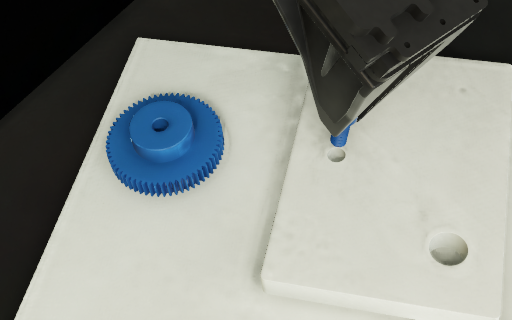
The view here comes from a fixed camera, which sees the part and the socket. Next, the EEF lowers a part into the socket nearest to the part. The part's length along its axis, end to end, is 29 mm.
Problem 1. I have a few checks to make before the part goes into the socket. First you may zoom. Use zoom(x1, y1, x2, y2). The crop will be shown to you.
zoom(280, 90, 380, 190)
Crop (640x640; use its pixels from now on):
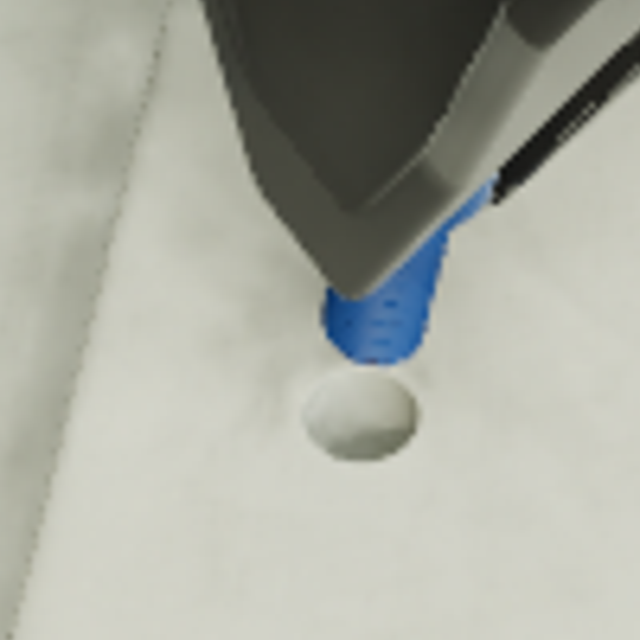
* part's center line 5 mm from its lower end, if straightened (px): (372, 287)
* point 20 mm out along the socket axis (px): (361, 256)

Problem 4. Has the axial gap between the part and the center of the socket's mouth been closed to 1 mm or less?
no
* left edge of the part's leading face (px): (319, 322)
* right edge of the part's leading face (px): (424, 330)
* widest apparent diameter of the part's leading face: 105 px
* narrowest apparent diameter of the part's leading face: 84 px
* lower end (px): (371, 326)
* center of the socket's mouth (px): (360, 414)

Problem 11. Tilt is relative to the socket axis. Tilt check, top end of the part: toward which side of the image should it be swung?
Left

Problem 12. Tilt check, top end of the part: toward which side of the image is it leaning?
Right
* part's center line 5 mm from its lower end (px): (380, 289)
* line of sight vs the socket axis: 36 deg
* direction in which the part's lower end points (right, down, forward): [-0.05, 0.55, 0.83]

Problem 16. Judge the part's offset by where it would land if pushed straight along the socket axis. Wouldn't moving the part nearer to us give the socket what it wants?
Yes

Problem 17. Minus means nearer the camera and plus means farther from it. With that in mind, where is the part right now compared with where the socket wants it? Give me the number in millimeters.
+3.9 mm
